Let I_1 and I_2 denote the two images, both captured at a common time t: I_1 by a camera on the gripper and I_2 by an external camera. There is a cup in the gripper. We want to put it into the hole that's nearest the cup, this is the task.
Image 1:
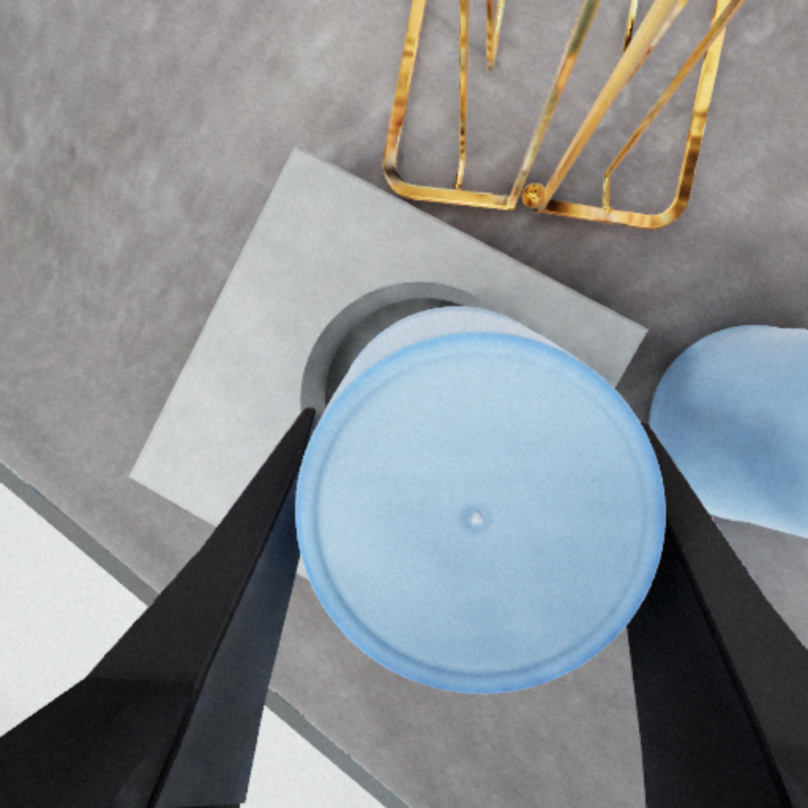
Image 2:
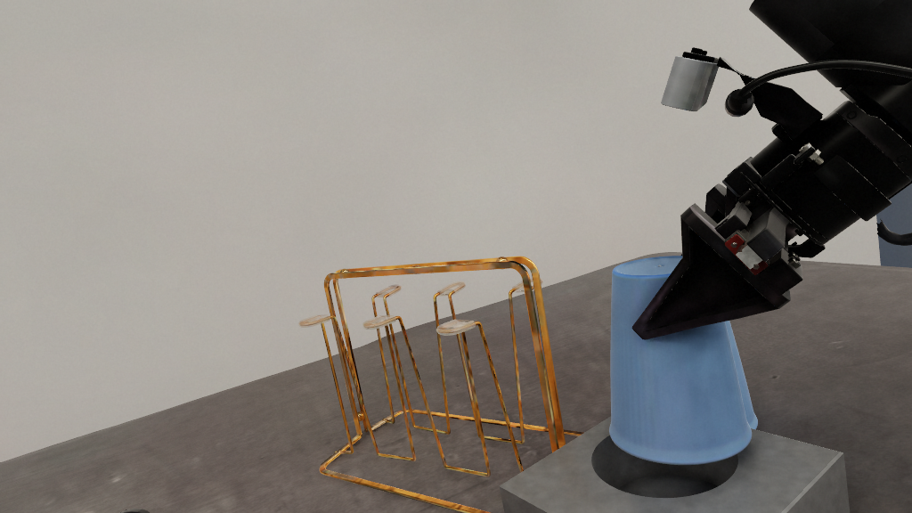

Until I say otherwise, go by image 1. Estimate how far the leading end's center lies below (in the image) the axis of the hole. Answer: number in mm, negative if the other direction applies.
9.5
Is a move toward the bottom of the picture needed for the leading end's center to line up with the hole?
No
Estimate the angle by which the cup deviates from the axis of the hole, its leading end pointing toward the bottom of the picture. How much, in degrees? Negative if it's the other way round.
-2
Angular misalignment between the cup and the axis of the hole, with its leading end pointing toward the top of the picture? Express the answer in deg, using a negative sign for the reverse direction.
2
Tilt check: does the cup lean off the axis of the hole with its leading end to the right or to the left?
Left
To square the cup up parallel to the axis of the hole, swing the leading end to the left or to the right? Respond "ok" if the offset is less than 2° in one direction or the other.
ok
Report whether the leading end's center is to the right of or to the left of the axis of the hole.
Right
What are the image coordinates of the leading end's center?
(455, 430)
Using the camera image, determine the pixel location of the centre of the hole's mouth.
(416, 401)
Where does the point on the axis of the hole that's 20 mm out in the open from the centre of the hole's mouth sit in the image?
(412, 404)
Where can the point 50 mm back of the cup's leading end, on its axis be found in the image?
(461, 455)
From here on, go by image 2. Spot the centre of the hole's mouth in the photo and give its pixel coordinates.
(661, 456)
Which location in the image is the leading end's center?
(677, 430)
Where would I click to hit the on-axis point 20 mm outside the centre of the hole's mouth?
(656, 426)
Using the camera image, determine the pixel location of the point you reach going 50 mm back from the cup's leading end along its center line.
(669, 355)
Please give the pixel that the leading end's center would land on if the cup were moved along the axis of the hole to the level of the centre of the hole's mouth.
(679, 445)
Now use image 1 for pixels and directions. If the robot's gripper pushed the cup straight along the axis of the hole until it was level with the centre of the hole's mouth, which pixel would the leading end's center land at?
(455, 428)
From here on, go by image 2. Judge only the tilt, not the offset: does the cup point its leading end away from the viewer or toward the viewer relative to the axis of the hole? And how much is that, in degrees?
Toward, 1°
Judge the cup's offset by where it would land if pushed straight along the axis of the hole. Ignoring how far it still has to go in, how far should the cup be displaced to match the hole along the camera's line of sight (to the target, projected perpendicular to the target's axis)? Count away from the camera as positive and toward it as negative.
-12.2 mm
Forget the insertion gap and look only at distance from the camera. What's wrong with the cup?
Too far from the camera.
